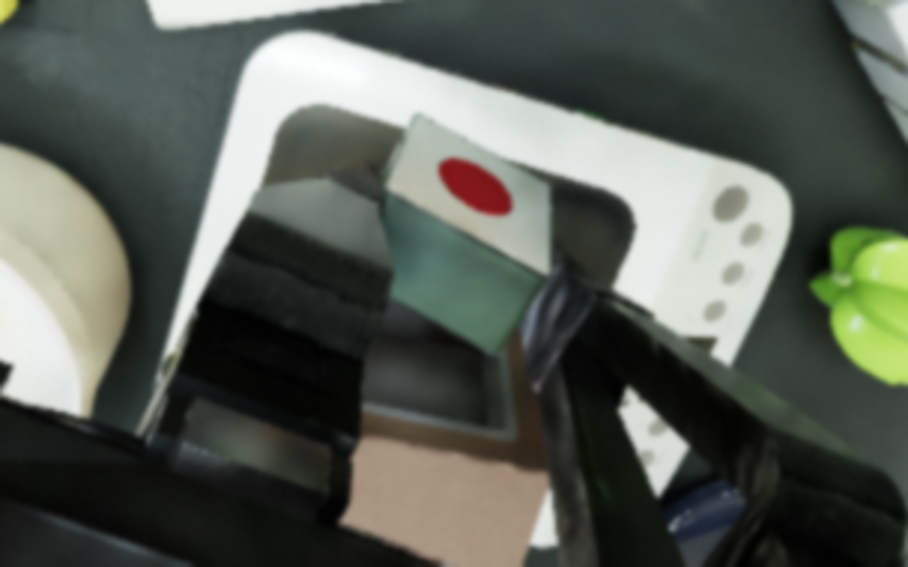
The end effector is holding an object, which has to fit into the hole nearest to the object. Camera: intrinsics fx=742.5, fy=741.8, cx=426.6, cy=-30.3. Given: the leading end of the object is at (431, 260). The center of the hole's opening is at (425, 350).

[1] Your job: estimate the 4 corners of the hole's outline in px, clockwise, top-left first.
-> (357, 283), (493, 313), (507, 432), (340, 397)

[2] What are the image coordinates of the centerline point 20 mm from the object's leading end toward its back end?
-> (472, 192)

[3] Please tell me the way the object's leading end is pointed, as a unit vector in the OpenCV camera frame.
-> [-0.44, 0.86, 0.26]

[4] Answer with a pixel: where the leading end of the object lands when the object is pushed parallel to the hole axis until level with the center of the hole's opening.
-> (400, 371)

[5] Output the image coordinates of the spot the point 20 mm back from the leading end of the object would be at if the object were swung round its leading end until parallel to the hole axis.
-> (453, 183)

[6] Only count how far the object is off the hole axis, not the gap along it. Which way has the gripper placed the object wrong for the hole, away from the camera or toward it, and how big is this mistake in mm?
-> Toward the camera, 9.2 mm.

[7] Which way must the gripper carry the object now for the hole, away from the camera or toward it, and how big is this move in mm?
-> Away from the camera, 9.2 mm.

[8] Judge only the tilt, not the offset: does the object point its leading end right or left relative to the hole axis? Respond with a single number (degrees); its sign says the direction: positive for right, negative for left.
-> -13

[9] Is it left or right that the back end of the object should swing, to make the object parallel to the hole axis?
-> Left

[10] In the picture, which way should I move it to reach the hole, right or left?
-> right

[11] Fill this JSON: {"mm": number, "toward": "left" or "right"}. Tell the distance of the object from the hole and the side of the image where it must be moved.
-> {"mm": 4.4, "toward": "right"}

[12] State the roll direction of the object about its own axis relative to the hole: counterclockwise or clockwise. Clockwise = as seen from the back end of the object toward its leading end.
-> Clockwise

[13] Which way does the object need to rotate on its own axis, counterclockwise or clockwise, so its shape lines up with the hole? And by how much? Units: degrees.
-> Counterclockwise, 9°

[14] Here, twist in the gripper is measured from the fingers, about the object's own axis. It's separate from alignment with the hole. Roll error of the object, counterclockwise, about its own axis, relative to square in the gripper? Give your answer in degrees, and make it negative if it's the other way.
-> -9
